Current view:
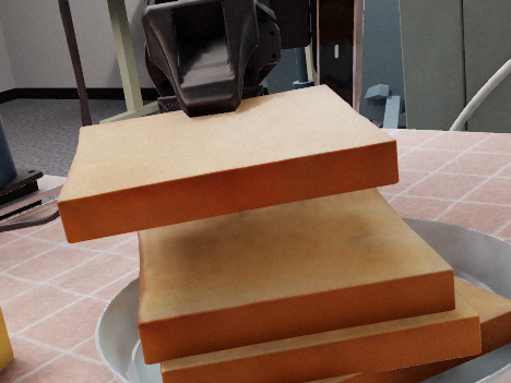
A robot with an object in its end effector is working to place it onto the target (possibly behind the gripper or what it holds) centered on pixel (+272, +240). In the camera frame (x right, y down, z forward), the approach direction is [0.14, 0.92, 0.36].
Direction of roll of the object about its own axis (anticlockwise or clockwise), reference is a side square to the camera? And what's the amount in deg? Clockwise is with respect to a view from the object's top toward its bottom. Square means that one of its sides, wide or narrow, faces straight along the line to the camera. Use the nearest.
3° anticlockwise
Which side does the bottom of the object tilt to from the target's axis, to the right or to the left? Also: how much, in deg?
1° right
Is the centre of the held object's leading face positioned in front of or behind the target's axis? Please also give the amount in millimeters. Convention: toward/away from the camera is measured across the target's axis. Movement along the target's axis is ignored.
4.6 mm behind
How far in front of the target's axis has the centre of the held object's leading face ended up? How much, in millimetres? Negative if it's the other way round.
-4.6
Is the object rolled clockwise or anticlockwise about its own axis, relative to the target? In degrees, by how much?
1° clockwise
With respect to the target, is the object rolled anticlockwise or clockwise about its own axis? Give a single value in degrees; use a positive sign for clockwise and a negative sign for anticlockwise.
+1
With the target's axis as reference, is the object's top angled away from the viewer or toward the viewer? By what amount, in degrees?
0°
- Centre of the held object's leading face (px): (220, 170)
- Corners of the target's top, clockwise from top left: (135, 220), (369, 180), (459, 269), (137, 325)
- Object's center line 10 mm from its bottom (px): (216, 145)
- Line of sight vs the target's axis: 69°
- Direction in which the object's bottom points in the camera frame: [0.16, 0.92, 0.36]
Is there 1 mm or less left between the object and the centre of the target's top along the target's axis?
No
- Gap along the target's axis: 30.7 mm
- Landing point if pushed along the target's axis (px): (230, 242)
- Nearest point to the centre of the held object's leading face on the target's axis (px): (263, 167)
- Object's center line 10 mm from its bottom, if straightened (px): (216, 145)
